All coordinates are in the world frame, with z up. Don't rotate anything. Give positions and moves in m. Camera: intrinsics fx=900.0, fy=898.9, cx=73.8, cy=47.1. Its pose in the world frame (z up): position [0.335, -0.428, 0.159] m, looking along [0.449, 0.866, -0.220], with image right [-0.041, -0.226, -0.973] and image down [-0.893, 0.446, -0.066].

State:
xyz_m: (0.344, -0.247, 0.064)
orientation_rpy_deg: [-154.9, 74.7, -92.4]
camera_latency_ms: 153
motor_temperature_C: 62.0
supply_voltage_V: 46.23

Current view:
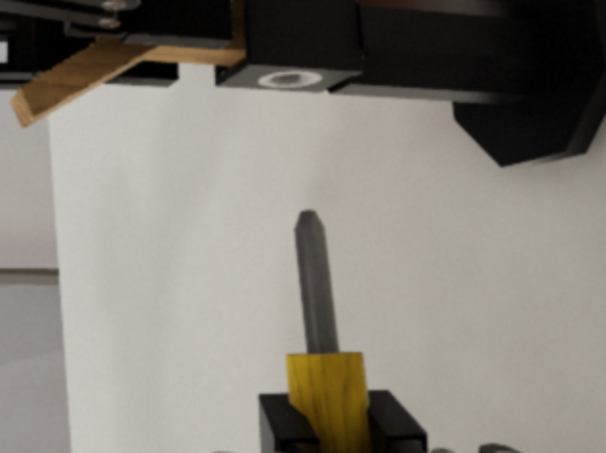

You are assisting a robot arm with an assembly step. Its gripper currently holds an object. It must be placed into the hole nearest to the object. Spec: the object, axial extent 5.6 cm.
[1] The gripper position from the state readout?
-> (0.344, -0.247, 0.064)
